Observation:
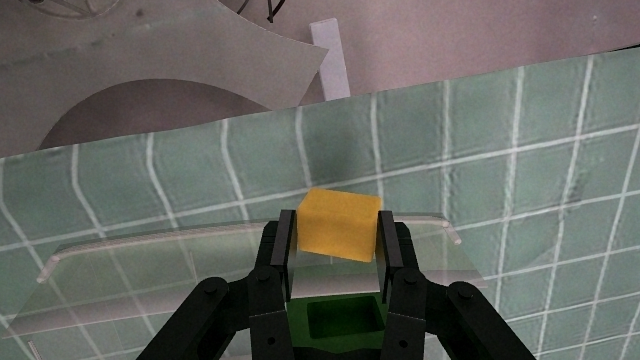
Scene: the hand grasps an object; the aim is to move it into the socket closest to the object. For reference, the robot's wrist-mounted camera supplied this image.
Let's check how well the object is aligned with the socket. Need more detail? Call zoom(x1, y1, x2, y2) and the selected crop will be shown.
zoom(230, 140, 450, 360)
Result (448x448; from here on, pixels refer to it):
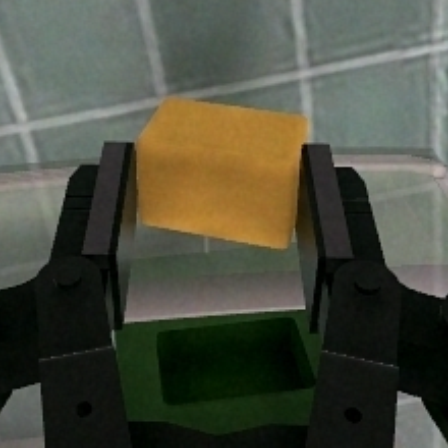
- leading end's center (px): (222, 211)
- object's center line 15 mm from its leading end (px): (223, 159)
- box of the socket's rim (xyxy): [154, 316, 318, 406]
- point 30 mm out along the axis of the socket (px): (232, 265)
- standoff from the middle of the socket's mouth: 35 mm
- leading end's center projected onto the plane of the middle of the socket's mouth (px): (224, 319)

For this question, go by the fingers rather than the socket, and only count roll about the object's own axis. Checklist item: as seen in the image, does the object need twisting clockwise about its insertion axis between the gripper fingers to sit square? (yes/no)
No

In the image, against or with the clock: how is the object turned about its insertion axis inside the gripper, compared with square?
with the clock

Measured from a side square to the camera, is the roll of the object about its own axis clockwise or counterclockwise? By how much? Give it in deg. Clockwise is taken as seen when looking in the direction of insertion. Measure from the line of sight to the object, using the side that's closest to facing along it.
14° clockwise

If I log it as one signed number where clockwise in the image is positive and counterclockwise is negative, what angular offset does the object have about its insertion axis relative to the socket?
24°

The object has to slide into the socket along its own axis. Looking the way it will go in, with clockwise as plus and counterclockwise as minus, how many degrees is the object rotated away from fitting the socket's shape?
+24°

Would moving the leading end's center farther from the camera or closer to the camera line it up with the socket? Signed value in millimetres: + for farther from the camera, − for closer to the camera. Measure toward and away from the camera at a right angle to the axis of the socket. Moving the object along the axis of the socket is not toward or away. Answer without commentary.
-13
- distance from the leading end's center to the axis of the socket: 13 mm
